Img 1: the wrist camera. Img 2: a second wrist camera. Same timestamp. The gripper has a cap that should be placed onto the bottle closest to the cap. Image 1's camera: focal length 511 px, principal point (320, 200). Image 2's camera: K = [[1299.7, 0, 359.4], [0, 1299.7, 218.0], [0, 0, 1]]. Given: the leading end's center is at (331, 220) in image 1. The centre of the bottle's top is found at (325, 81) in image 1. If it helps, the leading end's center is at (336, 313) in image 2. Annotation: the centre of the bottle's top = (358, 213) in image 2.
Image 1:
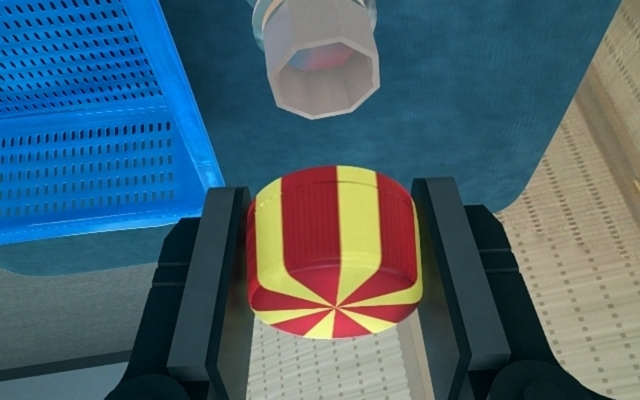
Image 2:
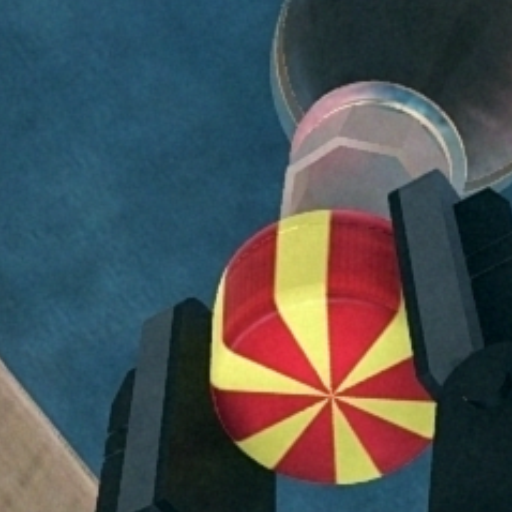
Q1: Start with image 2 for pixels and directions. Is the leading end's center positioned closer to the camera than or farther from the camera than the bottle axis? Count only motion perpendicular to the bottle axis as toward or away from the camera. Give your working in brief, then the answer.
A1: Image 2: leading end at (336, 313), bottle at (358, 213)
Image 1: leading end at (331, 220), bottle at (325, 81)
Let g be the gap along the axis, d the offset away from image 2's camera, and s the offset to the right in image 2
s ≈ 2.4 mm
In image 2 it looks 13.3 mm out along the axis: 0.45 g + 0.89 d - 0.01 s = 13.3
In image 1 it looks 25.4 mm out along the axis: 0.73 g - 0.38 d - 0.56 s = 25.4
Solving: g = 35.2 mm, d = -2.8 mm
Answer: closer

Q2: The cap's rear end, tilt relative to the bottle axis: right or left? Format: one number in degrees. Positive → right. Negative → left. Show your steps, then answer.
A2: Leading end at (336, 313)
10 mm back along its center line: (333, 357)
If it were straight, that would be at (321, 352)
The difference has a component of 13.4 px right
At about 8.0 px/mm, that's 13.4 / 8.0 = 1.7 mm
Its rear end leans asin(1.7 / 10) = 10° that way, so its leading end points left
Answer: 10

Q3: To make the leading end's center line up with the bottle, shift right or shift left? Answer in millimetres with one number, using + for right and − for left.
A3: -2.4
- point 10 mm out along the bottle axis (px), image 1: (331, 116)
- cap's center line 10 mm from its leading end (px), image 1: (333, 266)
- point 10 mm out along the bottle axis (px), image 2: (346, 241)
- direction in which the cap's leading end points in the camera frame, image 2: [0.02, -0.48, 0.88]
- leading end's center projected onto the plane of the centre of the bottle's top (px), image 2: (378, 205)
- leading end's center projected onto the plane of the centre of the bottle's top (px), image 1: (309, 83)
